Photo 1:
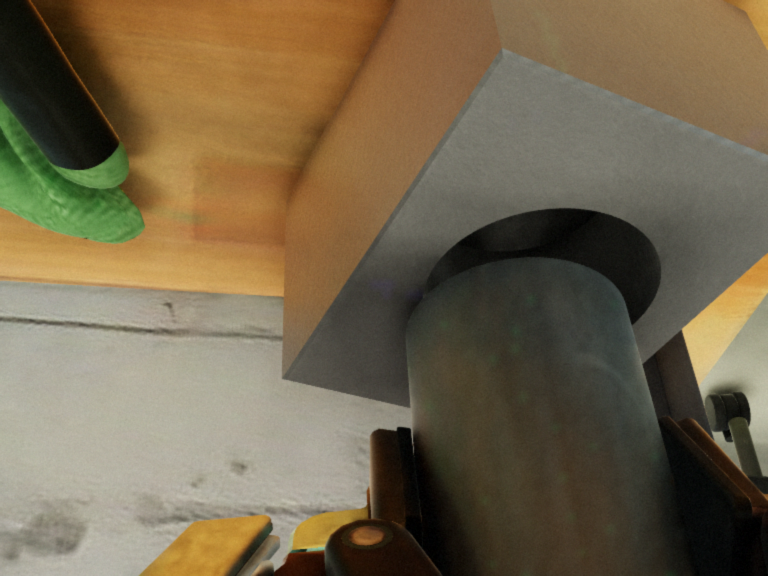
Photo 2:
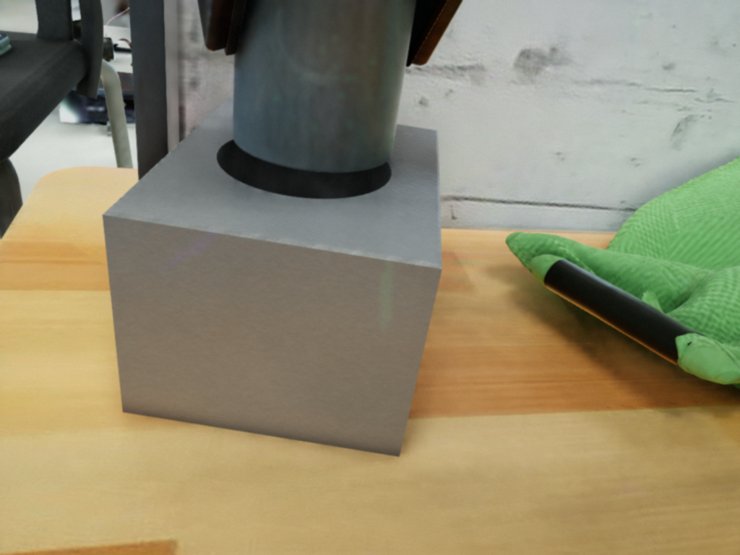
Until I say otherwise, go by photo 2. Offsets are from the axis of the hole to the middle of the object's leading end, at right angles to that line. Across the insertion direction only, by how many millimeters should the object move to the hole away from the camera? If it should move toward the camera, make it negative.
-9.1 mm
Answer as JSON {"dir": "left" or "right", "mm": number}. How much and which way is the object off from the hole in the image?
{"dir": "right", "mm": 1.6}
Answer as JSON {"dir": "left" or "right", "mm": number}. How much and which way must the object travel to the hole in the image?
{"dir": "left", "mm": 1.6}
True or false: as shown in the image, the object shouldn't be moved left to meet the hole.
False
